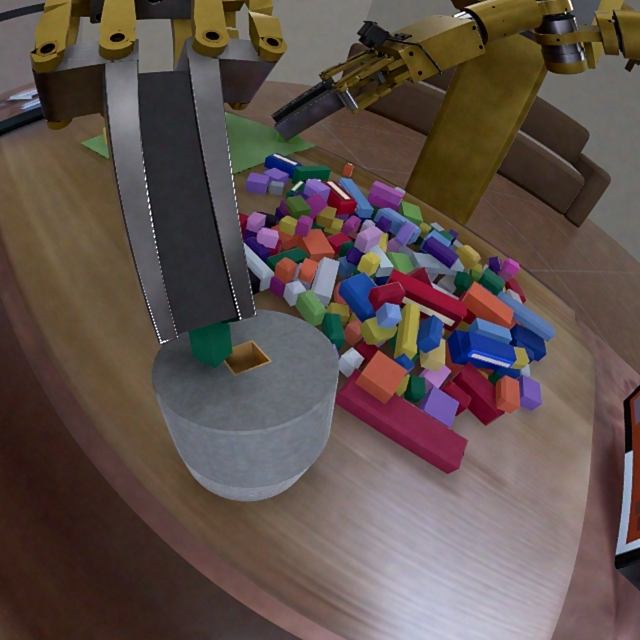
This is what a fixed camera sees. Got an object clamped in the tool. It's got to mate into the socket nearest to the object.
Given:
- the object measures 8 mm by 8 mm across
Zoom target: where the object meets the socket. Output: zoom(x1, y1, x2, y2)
zoom(140, 280, 330, 470)
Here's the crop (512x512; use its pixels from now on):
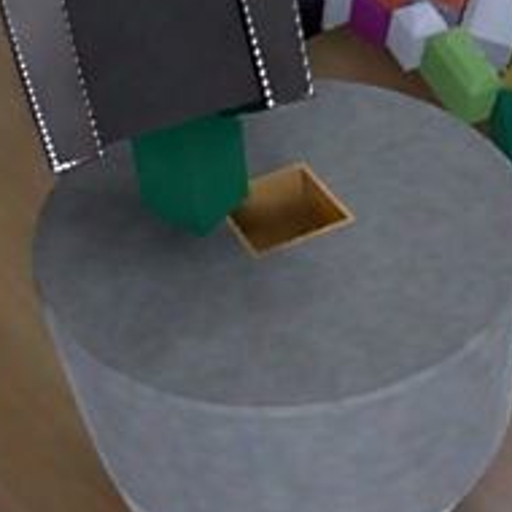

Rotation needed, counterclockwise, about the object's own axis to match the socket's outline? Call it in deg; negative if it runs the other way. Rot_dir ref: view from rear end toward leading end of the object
-28

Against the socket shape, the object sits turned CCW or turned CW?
CCW

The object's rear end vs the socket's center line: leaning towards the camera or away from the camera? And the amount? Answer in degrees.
0°

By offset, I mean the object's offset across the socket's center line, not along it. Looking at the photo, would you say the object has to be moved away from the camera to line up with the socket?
Yes

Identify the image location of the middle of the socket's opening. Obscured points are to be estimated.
[280, 207]

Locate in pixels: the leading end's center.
[197, 203]

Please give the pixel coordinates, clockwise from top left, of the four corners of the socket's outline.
[214, 196], [301, 166], [349, 218], [257, 253]

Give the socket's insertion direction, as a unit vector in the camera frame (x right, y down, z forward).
[-0.07, 0.84, 0.53]

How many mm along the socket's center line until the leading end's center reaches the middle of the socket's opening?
2.3 mm

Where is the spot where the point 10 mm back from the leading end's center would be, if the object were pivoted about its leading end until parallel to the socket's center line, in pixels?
[186, 123]

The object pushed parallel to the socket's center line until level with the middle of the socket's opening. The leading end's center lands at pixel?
[200, 220]
